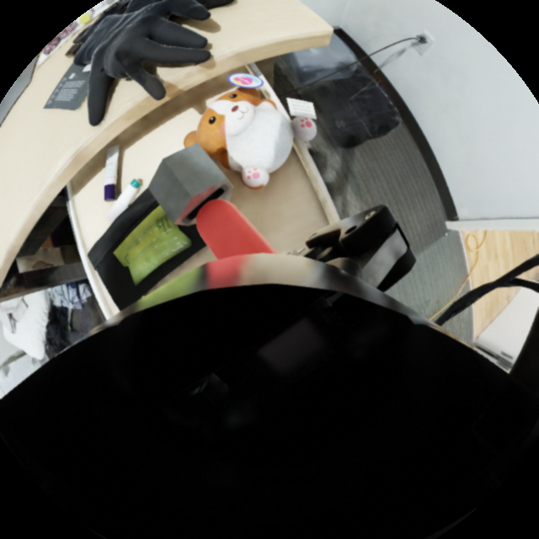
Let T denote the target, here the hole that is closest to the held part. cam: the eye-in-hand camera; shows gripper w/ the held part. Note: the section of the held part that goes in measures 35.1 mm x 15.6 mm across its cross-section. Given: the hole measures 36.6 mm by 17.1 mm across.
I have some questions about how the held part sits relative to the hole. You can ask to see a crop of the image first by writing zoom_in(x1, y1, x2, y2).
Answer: zoom_in(150, 150, 260, 260)
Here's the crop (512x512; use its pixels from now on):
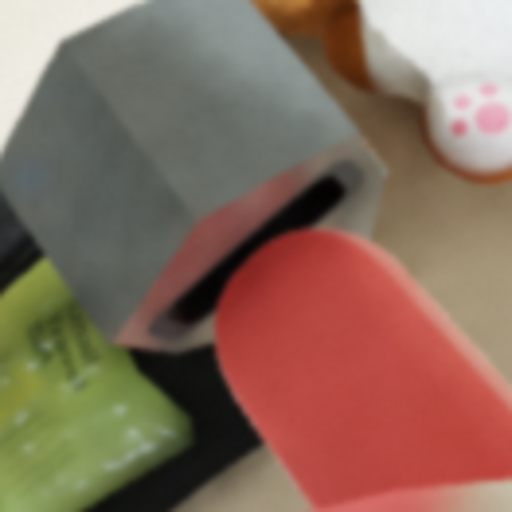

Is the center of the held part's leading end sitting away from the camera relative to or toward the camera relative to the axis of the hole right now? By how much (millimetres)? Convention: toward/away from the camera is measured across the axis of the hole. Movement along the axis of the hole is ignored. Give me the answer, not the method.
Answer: 2 mm away

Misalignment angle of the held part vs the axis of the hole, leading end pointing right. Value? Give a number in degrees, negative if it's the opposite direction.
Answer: 0

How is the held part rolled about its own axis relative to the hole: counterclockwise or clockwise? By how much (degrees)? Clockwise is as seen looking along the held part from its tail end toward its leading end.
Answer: 15° counterclockwise

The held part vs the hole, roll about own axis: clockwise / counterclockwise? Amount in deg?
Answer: 15° counterclockwise

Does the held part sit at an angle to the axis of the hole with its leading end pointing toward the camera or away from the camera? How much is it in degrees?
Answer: 1° toward

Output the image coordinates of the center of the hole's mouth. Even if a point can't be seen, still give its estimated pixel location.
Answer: (256, 252)

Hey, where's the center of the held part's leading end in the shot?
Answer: (259, 259)

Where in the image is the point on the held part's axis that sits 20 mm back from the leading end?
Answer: (328, 348)

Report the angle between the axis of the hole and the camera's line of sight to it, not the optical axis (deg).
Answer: 72

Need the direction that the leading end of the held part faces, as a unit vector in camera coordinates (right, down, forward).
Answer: [-0.62, -0.78, -0.12]

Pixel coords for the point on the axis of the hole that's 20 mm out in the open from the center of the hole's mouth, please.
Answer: (326, 341)

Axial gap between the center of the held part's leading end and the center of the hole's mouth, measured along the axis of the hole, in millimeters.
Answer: 1 mm

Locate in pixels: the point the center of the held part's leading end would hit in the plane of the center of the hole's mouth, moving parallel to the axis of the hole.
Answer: (257, 257)

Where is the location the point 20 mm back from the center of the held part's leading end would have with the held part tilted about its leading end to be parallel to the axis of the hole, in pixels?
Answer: (328, 348)
